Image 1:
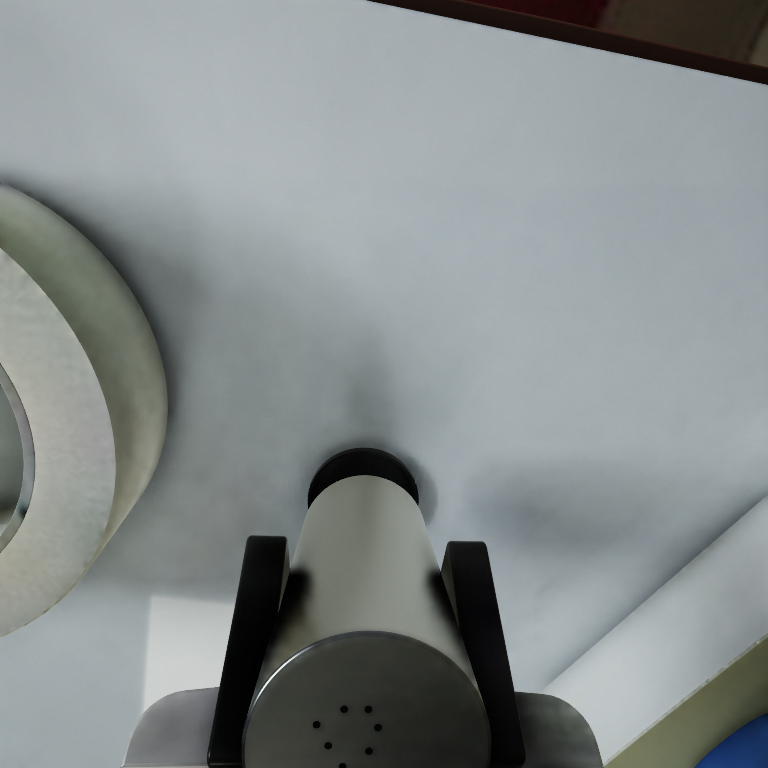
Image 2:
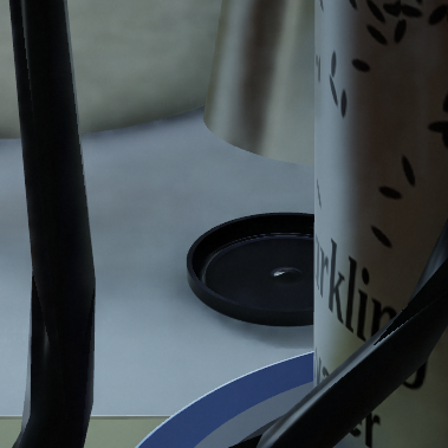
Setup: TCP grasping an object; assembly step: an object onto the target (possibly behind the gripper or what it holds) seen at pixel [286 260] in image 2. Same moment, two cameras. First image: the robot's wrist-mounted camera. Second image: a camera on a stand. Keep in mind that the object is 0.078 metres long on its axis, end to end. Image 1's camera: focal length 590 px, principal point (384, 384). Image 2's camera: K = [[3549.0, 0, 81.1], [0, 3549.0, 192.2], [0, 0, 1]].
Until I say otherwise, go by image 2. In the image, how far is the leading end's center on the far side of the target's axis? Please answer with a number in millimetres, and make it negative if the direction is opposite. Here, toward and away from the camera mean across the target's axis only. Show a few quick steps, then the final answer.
Image 2: leading end at (300, 131), target at (286, 260)
Image 1: leading end at (364, 535), target at (363, 502)
Let g be the gap along the axis, d the offset away from image 2's camera, and s the offset to the right in image 2
s ≈ 2.2 mm
In image 2 it looks 20.6 mm out along the axis: 0.87 g + 0.49 d = 20.6
In image 1 it looks 8.4 mm out along the axis: 0.49 g - 0.6 d - 0.63 s = 8.4
Solving: g = 22.5 mm, d = 2.1 mm
So: 2.1

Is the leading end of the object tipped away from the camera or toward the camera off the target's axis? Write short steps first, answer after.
Leading end at (300, 131)
10 mm back along its center line: (310, 73)
If it were straight, that would be at (300, 76)
The difference has a component of 4.1 px away from the camera
At about 2.79 px/mm, that's 4.1 / 2.79 = 1.5 mm
Its rear end leans asin(1.5 / 10) = 9° that way, so its leading end points toward the camera
So: toward

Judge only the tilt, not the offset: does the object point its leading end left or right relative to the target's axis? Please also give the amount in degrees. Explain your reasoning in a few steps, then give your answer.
Leading end at (300, 131)
10 mm back along its center line: (310, 73)
If it were straight, that would be at (300, 76)
The difference has a component of 9.8 px right
At about 6.29 px/mm, that's 9.8 / 6.29 = 1.6 mm
Its rear end leans asin(1.6 / 10) = 9° that way, so its leading end points left
So: 9° left

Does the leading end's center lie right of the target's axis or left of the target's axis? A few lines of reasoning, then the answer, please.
Leading end at (300, 131), target at (286, 260)
Gap along the axis ≈ 22.6 mm
Pushed straight on, it lands at (300, 254)
Its miss has a component of 13.5 px right
Scale that way ≈ 6.13 px/mm
Offset = 13.5 / 6.13 = 2.2 mm
So: right

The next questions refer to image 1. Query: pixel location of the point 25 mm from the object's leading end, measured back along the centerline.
(364, 576)

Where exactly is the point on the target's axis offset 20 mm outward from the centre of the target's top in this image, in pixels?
(363, 539)

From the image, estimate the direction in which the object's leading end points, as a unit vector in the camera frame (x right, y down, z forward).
[-0.04, -0.10, 0.99]

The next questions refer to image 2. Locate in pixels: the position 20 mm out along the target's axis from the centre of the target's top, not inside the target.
(286, 151)

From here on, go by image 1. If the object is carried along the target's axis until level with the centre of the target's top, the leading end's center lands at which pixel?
(363, 493)
